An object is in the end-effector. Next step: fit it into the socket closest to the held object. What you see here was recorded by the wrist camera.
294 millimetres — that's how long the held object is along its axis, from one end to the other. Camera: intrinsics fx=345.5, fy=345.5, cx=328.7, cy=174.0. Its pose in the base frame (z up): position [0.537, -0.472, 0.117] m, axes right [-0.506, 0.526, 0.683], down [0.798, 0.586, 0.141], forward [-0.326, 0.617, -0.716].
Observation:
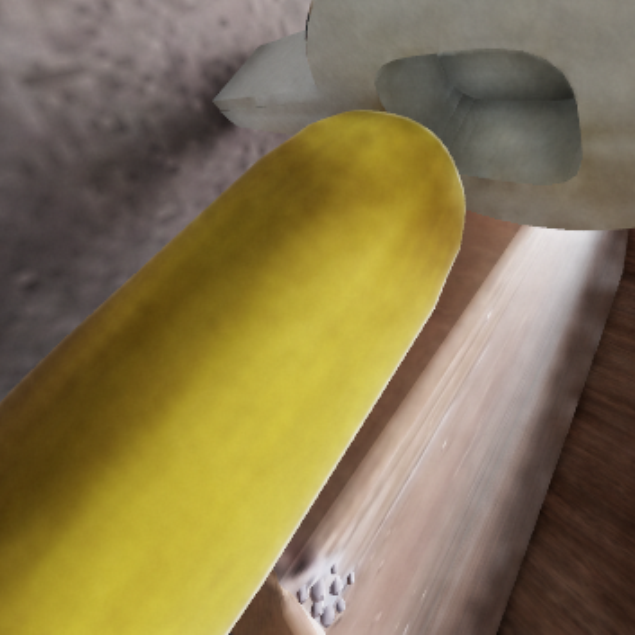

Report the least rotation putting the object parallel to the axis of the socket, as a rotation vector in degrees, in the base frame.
[0, -7, 7]

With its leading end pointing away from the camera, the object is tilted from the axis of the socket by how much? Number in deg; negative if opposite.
2

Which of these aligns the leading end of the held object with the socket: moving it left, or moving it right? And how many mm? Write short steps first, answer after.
Leading end at (404, 156), socket at (468, 126)
Gap along the axis ≈ 9.2 mm
Pushed straight in, it lands at (426, 118)
Its miss has a component of 41.5 px left
Scale that way ≈ 5.7 px/mm
Offset = 41.5 / 5.7 = 7.3 mm
So: 7.3 mm right

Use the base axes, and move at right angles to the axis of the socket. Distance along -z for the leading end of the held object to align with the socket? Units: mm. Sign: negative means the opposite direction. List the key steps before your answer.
Move right ≈ 7.3 mm, along [0.00, 0.58, 0.81]
Move farther from the camera ≈ -3.0 mm, along [0.00, 0.81, -0.58]
z: 7.3 × 0.81 + -3.0 × -0.58 = 7.7 mm
So: -7.7

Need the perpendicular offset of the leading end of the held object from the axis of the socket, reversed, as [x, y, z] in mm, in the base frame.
[0.0, 1.8, 7.7]

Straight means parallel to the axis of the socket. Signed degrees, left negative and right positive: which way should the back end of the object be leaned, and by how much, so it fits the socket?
+10°

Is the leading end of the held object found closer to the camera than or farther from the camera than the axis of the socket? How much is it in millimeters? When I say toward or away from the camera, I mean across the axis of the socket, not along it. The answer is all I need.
3.0 mm farther

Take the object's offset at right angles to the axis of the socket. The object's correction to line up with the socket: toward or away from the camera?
Toward
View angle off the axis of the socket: 54 degrees
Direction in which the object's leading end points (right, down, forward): [0.64, -0.70, 0.31]
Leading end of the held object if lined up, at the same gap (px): (447, 168)
